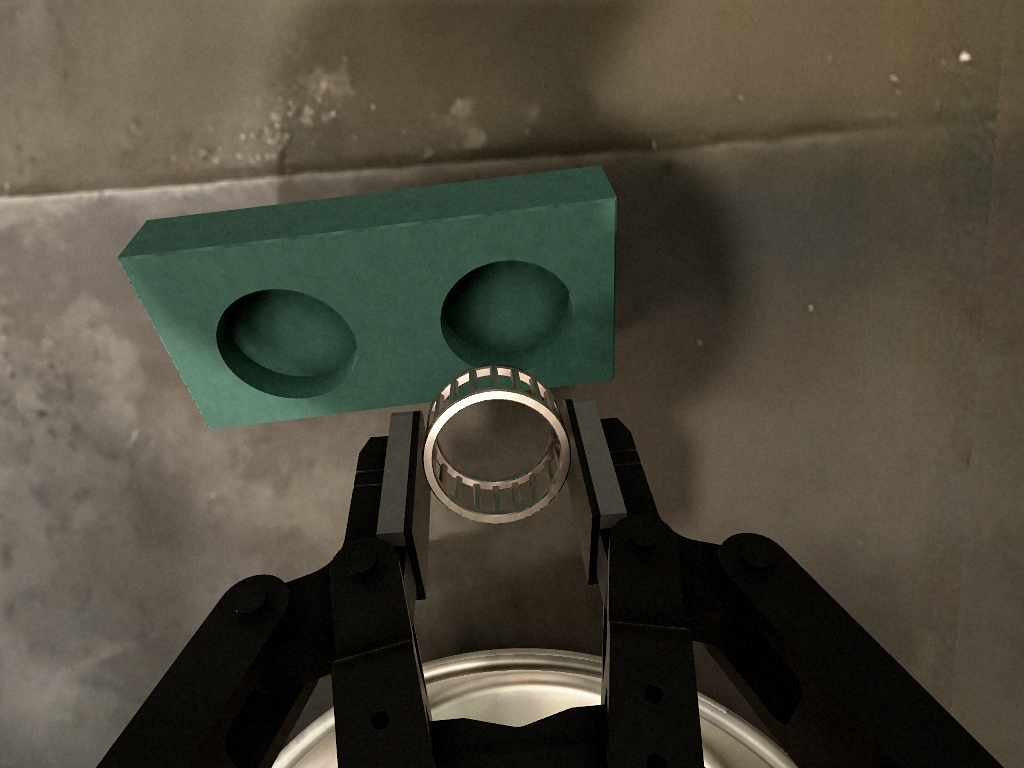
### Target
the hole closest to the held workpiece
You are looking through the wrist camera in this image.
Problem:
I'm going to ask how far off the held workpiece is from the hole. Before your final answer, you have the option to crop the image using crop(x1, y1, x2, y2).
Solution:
crop(310, 210, 700, 600)
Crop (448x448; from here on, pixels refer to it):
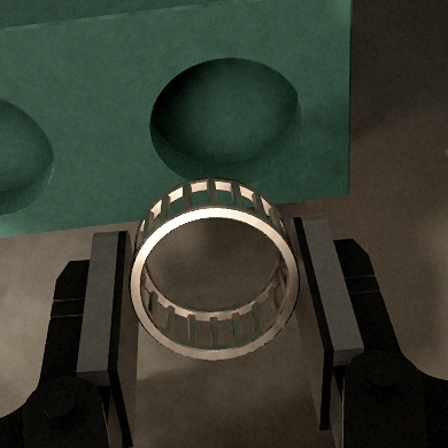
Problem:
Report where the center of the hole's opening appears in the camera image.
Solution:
(227, 126)
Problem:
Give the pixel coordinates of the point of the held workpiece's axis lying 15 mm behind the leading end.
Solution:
(214, 280)
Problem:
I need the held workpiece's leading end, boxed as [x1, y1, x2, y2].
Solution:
[134, 176, 288, 317]
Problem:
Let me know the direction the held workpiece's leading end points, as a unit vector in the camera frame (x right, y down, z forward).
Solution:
[-0.06, -0.34, 0.94]
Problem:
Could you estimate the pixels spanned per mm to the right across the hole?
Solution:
4.0
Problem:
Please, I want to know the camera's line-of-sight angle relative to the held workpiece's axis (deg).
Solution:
23.9°
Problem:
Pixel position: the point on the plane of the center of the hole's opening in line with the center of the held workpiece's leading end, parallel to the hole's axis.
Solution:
(203, 152)
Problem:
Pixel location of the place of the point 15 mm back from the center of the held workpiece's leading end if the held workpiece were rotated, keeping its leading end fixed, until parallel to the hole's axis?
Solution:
(216, 300)
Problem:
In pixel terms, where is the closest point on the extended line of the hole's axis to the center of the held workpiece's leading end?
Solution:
(240, 222)
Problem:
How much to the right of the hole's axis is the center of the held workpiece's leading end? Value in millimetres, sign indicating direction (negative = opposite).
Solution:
-7
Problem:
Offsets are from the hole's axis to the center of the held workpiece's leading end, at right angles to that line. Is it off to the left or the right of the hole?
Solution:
left
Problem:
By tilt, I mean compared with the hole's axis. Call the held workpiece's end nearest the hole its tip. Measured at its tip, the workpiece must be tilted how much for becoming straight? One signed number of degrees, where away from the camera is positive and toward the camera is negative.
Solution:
-19.5°
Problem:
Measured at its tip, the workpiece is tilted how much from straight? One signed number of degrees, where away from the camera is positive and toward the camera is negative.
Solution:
+19.5°
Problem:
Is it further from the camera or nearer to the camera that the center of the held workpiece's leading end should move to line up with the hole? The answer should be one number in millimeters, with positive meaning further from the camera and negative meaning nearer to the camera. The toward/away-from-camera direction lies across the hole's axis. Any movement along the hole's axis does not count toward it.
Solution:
-7
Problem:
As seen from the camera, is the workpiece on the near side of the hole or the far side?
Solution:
far
